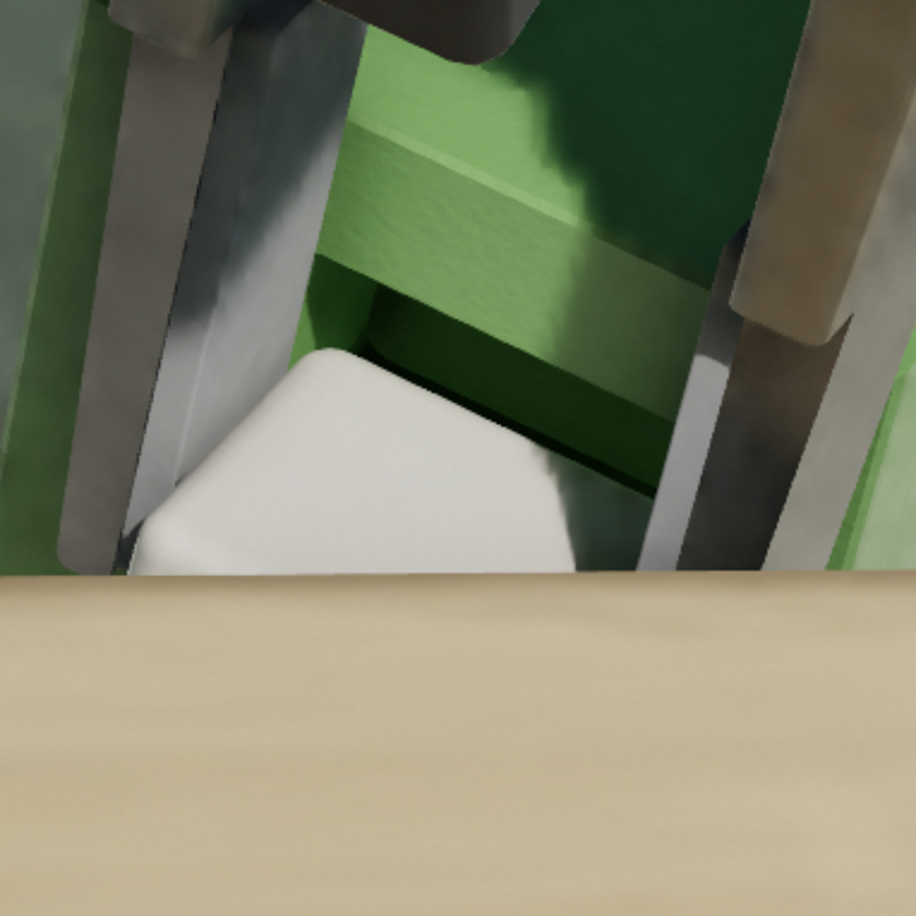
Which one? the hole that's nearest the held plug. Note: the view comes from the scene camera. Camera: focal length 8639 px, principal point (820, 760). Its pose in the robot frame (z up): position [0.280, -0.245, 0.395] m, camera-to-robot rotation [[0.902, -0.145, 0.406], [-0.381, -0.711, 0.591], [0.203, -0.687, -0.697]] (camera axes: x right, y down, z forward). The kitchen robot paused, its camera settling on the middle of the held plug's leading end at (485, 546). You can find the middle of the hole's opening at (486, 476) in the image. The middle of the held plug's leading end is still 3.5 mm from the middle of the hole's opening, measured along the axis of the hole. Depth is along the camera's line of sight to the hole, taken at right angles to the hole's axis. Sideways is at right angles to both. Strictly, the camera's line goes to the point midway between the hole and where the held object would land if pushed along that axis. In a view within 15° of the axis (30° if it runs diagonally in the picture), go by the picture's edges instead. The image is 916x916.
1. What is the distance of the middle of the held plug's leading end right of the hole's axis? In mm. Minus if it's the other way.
3.1
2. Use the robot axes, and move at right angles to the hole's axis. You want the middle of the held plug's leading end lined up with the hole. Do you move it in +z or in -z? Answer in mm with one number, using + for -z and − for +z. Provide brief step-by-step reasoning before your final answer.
Move right ≈ -3.1 mm, along [0.64, -0.71, -0.30]
Move away from the camera ≈ -2.1 mm, along [-0.20, 0.22, -0.95]
z: -3.1 × -0.3 + -2.1 × -0.95 = 2.9 mm
So: -2.9
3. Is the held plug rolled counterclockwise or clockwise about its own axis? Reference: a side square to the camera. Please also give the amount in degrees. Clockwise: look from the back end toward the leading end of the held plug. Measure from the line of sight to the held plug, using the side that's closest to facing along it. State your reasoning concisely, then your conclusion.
Across its leading end, its midline runs from (289, 450) to (683, 642)
Square to the camera, that would run from (314, 401) to (656, 691)
So it's rolled about 19° counterclockwise
So: Counterclockwise, 19 degrees
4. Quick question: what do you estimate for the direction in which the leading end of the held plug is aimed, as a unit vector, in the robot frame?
[0.73, 0.67, -0.11]
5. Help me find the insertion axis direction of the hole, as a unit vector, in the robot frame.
[0.74, 0.67, 0.00]
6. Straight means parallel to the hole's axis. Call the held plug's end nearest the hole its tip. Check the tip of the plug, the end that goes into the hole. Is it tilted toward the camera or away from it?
Away from it
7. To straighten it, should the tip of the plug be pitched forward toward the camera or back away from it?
The tip should be pitched forward toward the camera.
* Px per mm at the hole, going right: 13.8
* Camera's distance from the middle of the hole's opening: 62.7 cm
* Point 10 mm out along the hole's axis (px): (424, 554)
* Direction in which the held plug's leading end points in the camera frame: [0.38, -0.51, 0.77]
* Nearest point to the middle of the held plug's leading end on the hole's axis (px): (464, 503)
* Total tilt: 7 degrees
